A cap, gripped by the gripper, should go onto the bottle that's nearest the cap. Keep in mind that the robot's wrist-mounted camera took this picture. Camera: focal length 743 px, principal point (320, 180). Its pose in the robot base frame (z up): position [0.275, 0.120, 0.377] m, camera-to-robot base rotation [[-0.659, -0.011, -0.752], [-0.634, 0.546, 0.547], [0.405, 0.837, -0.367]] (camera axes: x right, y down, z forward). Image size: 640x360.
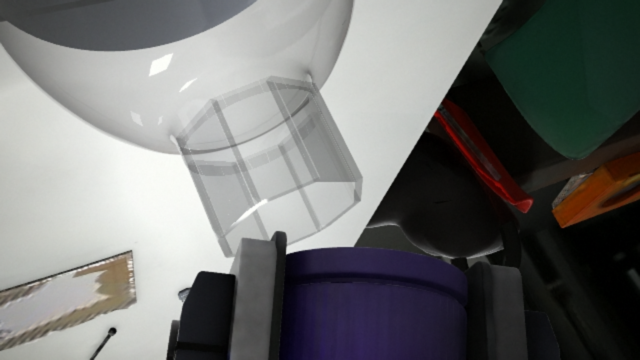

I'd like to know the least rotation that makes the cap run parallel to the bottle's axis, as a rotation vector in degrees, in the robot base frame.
[20, -19, 0]
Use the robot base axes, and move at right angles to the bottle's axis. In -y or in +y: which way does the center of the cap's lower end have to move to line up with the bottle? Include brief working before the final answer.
Move right ≈ -6.6 mm, along [-0.61, -0.79, 0.00]
Move away from the camera ≈ -0.6 mm, along [-0.79, 0.61, 0.00]
y: -6.6 × -0.79 + -0.6 × 0.61 = 4.8 mm
=> +y
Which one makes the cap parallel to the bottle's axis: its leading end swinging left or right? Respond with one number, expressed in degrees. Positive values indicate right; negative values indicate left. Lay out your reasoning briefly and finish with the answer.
Leading end at (365, 276)
10 mm back along its center line: (362, 340)
If it were straight, that would be at (393, 334)
The difference has a component of 30.0 px left
At about 6.53 px/mm, that's 30.0 / 6.53 = 4.6 mm
Its rear end leans asin(4.6 / 10) = 27° that way, so its leading end points right
=> -27
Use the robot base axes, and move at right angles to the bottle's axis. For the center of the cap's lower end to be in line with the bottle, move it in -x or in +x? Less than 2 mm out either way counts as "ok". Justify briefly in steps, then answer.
Move right ≈ -6.6 mm, along [-0.61, -0.79, 0.00]
Move away from the camera ≈ -0.6 mm, along [-0.79, 0.61, 0.00]
x: -6.6 × -0.61 + -0.6 × -0.79 = 4.5 mm
=> +x
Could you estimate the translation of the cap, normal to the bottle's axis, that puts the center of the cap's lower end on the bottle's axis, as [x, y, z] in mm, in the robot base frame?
[4.5, 4.9, 0.0]
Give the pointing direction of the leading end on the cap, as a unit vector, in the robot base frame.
[-0.32, -0.33, -0.89]
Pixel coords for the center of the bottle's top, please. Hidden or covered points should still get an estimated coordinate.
(293, 219)
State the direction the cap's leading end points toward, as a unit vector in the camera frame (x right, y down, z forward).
[0.06, -0.92, 0.38]
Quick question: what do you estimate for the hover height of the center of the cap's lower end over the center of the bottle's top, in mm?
13.7 mm
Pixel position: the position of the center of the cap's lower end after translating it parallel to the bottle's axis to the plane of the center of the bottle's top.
(329, 203)
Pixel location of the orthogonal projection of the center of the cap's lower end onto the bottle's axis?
(327, 293)
